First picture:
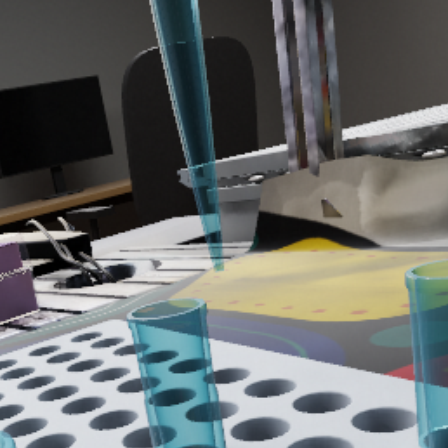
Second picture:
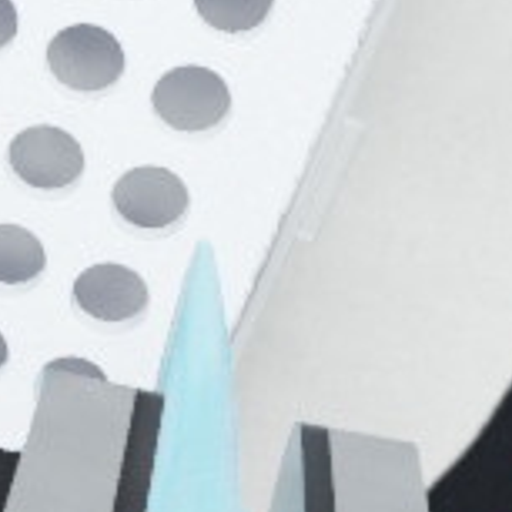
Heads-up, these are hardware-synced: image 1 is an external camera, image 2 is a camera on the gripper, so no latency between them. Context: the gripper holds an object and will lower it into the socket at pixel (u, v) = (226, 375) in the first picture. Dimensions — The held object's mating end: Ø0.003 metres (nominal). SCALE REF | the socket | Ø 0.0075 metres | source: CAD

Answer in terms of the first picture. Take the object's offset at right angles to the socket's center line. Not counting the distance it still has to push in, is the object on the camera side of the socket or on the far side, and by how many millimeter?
On the far side, 5 mm.
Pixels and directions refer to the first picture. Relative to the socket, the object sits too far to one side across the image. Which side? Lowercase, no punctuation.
right
